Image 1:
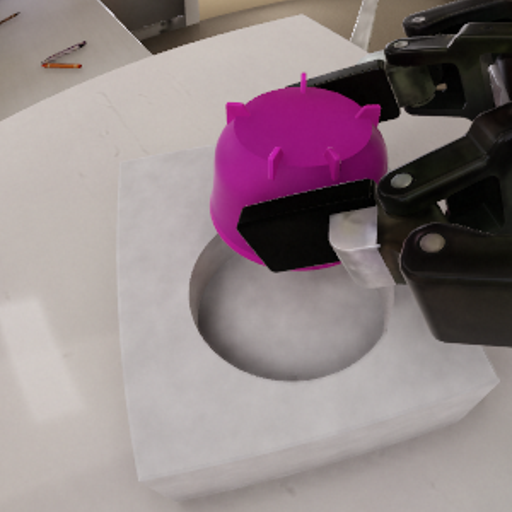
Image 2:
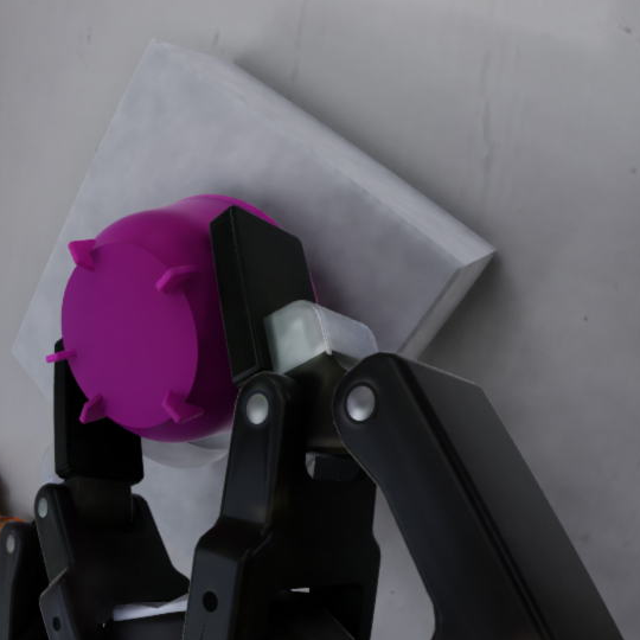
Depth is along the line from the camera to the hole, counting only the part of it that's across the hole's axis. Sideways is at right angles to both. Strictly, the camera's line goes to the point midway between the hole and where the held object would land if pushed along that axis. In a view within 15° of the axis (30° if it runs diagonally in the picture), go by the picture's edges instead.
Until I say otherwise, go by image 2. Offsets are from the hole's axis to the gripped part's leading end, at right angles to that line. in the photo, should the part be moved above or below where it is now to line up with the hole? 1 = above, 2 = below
2
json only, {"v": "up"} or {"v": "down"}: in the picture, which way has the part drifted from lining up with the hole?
{"v": "up"}
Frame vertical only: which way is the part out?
Toward the top
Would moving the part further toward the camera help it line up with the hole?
No
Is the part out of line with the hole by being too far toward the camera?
Yes
